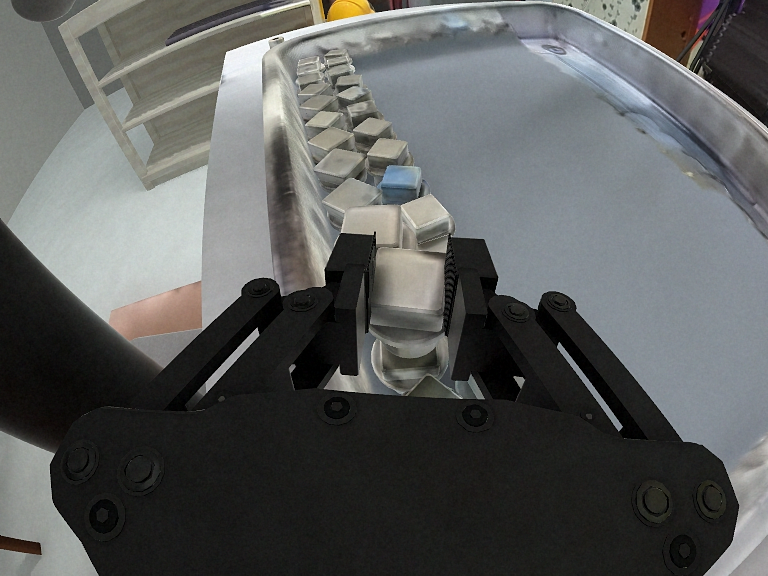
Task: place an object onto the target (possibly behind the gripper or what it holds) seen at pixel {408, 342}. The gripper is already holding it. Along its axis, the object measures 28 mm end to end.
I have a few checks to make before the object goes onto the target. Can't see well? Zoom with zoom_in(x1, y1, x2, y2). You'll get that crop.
zoom_in(330, 240, 490, 400)
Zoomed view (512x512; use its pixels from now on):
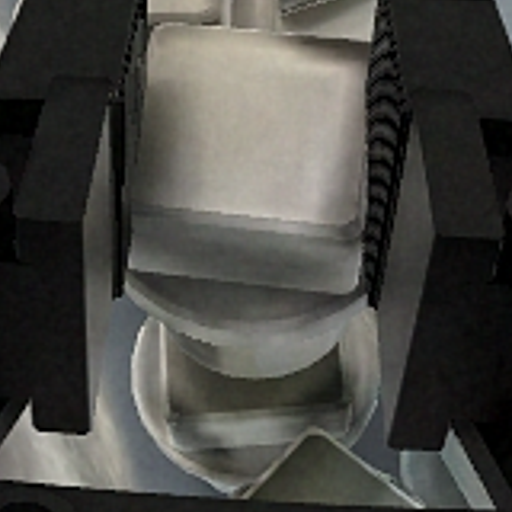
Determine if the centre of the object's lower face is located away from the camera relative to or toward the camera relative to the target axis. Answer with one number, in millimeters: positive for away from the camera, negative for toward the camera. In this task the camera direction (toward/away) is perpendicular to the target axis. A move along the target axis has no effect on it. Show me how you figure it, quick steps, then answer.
Bottom at x=256, y=291, target at x=251, y=328
Gap along the axis ≈ 3.5 mm
Pushed straight on, it lands at x=258, y=308
Its miss has a component of 19.0 px away from the camera
Scale that way ≈ 8.89 px/mm
Offset = 19.0 / 8.89 = 2.1 mm
So: 2.1
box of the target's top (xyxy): [157, 240, 353, 420]
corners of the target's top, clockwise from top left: x=157, y=256, x=333, y=240, x=353, y=404, x=163, y=420
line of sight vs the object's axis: 28°
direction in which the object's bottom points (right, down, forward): [0.07, 0.57, 0.82]
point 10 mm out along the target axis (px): x=246, y=280
